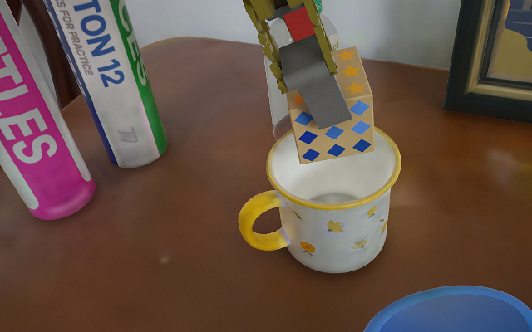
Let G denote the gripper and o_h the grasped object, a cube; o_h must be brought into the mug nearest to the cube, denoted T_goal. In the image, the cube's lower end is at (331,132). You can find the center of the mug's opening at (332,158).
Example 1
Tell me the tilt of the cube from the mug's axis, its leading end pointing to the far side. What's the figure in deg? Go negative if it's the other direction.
7
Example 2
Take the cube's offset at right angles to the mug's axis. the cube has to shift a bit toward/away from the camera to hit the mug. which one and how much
toward, 14.1 mm
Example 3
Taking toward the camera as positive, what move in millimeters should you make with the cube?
14.1 mm
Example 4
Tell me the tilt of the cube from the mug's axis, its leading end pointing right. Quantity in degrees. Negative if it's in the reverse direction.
4
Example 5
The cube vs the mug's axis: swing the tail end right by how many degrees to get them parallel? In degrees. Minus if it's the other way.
4
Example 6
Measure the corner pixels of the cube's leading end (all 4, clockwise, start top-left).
(292,115), (360,102), (375,152), (300,165)
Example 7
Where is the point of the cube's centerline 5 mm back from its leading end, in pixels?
(330,128)
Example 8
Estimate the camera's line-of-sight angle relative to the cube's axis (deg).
45
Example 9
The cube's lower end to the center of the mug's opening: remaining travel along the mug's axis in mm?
13.9 mm
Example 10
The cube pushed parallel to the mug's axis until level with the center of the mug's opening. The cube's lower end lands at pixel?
(331,146)
